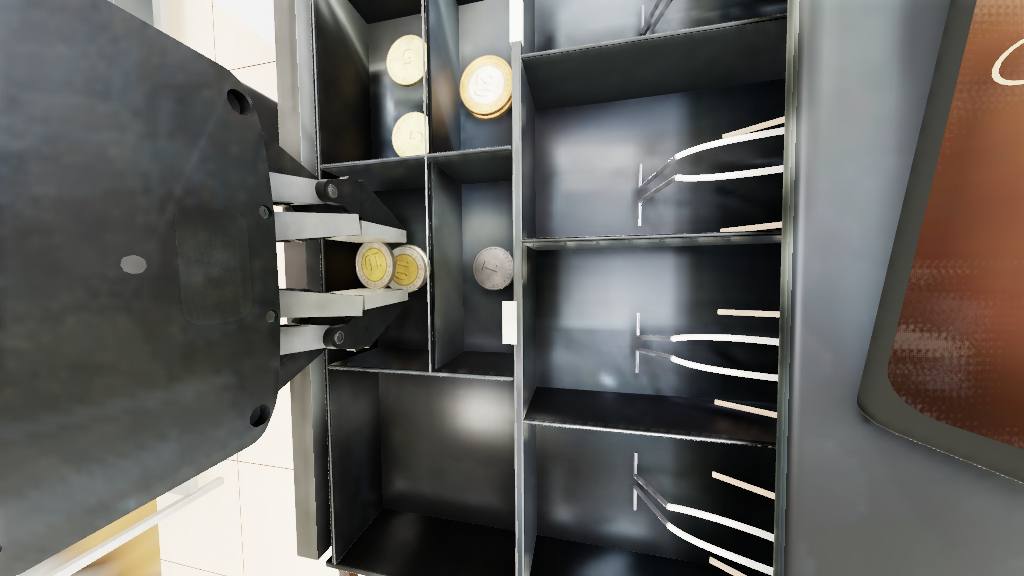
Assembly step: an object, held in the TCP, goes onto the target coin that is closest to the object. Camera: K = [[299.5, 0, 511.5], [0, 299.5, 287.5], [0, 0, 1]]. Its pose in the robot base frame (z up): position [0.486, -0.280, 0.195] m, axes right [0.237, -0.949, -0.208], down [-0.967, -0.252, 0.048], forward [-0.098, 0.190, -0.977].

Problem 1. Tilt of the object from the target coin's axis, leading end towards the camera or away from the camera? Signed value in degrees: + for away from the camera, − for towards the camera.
-10.0
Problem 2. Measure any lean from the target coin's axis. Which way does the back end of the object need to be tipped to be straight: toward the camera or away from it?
The back end needs to be tipped toward the camera.
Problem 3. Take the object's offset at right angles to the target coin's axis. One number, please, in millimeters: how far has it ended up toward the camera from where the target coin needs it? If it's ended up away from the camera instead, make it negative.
-9 mm
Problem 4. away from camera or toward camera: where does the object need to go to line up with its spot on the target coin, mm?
toward camera, 9 mm
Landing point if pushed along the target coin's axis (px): (389, 265)
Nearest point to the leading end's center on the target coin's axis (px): (391, 269)
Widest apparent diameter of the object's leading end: 50 px
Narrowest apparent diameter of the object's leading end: 37 px
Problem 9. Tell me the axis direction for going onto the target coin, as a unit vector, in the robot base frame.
[0.00, 0.00, -1.00]
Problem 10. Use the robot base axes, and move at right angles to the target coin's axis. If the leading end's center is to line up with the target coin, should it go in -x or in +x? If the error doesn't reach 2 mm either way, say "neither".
neither
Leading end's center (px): (376, 264)
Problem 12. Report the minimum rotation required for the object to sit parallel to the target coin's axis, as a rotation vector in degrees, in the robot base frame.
[9, 4, 0]
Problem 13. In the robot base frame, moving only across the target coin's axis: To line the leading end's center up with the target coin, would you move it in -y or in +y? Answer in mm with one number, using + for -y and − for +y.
9
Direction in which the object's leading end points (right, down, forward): [0.38, -0.07, 0.92]
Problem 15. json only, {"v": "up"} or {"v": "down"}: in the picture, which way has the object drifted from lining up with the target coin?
{"v": "up"}
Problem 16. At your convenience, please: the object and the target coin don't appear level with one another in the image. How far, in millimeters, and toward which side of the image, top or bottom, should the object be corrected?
Toward the bottom, 2 mm
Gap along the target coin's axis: 12 mm
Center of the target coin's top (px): (403, 269)
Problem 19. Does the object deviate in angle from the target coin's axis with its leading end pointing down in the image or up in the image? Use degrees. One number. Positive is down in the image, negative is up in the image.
-1.6
